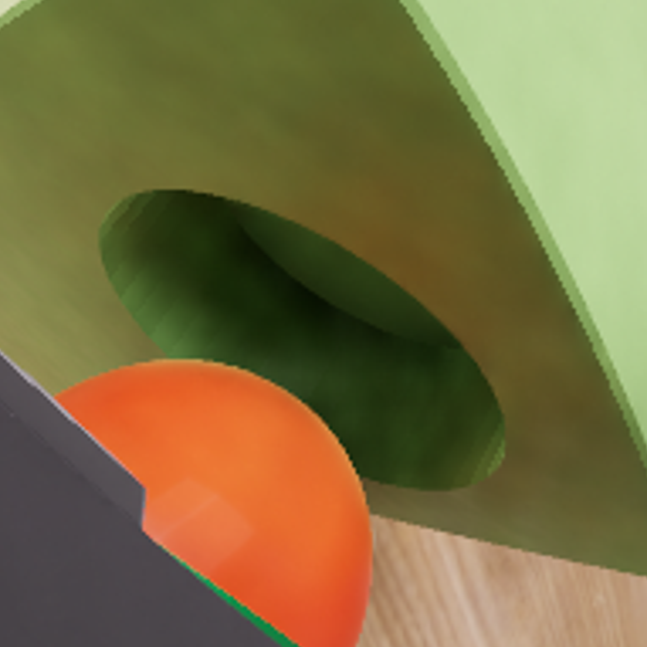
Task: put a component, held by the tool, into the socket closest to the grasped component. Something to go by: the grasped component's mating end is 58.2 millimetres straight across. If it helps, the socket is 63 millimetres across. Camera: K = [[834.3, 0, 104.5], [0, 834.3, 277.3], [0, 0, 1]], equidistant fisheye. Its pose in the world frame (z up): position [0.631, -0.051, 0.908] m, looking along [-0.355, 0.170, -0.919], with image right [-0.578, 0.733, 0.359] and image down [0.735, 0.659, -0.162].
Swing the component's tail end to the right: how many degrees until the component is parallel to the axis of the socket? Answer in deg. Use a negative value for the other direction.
2.3
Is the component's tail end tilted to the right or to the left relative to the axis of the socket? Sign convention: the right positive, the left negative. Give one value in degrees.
-2.3
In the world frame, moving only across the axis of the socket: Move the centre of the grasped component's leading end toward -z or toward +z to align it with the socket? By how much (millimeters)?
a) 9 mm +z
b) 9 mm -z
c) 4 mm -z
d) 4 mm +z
a
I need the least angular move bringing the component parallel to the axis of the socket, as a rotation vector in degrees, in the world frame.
[0, -5, 0]
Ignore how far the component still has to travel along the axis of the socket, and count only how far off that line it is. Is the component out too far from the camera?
Yes
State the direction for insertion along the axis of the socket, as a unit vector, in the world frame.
[-1.00, 0.00, 0.00]
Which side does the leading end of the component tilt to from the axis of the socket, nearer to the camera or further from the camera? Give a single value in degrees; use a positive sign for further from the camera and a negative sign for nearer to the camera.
-4.5
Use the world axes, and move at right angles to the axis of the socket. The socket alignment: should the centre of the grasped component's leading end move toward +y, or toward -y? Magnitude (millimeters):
-y, 7 mm
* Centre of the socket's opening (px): (289, 359)
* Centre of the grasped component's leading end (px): (285, 401)
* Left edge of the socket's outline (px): (98, 239)
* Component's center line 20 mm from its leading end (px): (206, 512)
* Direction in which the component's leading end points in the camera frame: [0.61, -0.74, 0.27]
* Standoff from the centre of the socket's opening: 1 mm
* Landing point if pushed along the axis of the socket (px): (289, 396)
